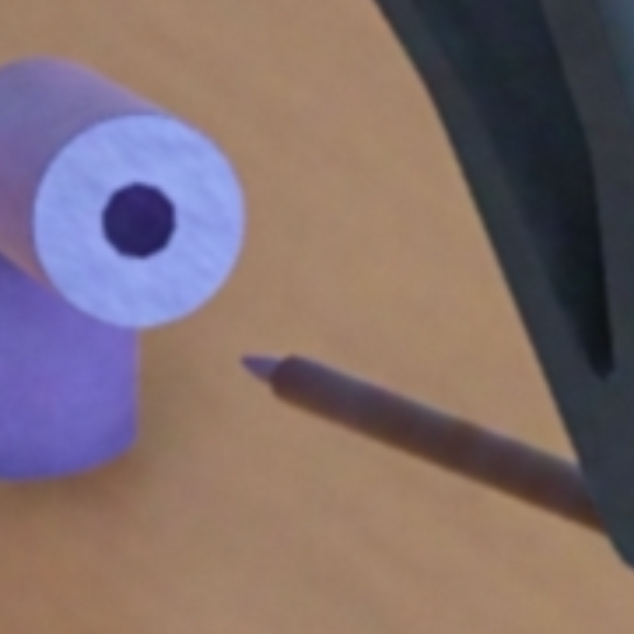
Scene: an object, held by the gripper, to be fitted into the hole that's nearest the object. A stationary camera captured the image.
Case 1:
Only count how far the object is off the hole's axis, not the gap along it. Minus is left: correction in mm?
-4.4 mm
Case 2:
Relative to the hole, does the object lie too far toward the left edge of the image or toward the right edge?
It lies too far toward the right edge.
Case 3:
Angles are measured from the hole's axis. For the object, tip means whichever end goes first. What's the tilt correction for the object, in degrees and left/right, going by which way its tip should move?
7° right
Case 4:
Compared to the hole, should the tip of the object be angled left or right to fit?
Right.
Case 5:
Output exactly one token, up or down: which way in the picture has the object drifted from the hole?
down
